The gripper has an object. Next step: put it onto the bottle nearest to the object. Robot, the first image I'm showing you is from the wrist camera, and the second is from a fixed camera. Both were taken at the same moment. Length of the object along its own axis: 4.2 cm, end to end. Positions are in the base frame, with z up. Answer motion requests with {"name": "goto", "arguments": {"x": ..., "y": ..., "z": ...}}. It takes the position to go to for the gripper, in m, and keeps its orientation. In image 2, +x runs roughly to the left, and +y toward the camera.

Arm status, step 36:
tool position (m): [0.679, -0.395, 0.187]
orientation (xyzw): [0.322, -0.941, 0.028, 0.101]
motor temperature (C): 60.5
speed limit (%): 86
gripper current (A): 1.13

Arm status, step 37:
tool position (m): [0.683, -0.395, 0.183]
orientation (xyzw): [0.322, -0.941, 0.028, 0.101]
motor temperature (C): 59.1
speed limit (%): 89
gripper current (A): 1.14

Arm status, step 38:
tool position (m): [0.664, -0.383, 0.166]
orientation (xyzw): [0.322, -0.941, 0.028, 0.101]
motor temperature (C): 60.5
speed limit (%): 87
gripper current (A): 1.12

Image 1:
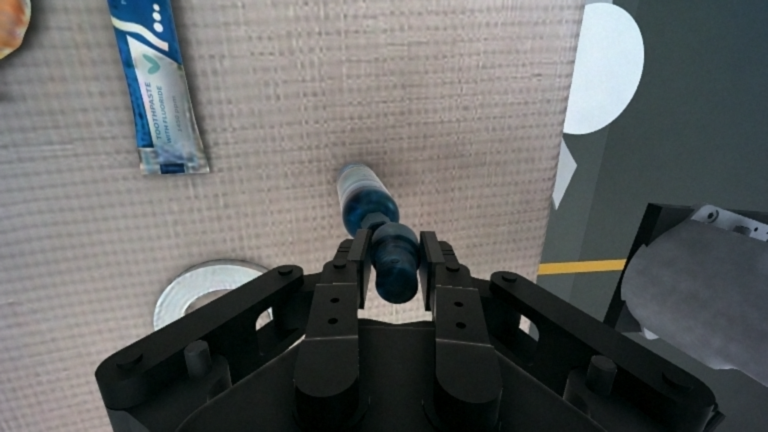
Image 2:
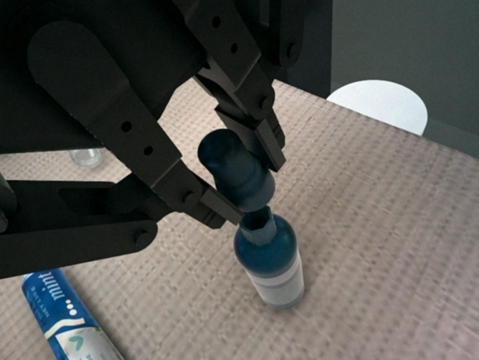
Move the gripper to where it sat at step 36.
{"name": "goto", "arguments": {"x": 0.679, "y": -0.395, "z": 0.187}}
